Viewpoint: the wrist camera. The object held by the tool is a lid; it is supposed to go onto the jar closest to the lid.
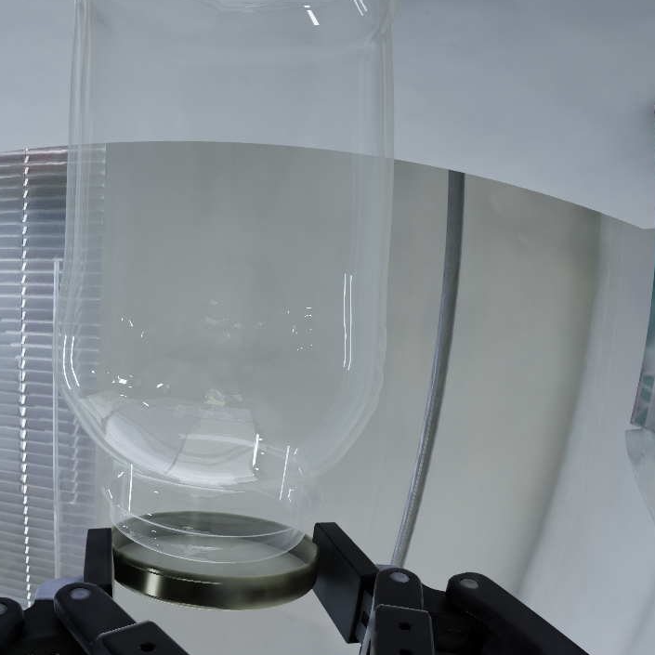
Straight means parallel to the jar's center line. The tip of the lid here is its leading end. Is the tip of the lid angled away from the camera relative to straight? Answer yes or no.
yes

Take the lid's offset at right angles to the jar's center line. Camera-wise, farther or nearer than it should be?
Farther

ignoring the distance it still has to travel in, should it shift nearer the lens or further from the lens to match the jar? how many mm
nearer the lens, 7.1 mm

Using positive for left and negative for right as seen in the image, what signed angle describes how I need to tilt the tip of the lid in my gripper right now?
-3°

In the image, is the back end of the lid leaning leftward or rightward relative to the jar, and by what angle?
Rightward, 3°
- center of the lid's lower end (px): (213, 537)
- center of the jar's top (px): (207, 513)
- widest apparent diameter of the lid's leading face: 216 px
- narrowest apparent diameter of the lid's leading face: 65 px
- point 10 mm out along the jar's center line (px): (203, 544)
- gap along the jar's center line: 0.0112 m
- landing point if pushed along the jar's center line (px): (218, 504)
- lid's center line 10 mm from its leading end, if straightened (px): (210, 565)
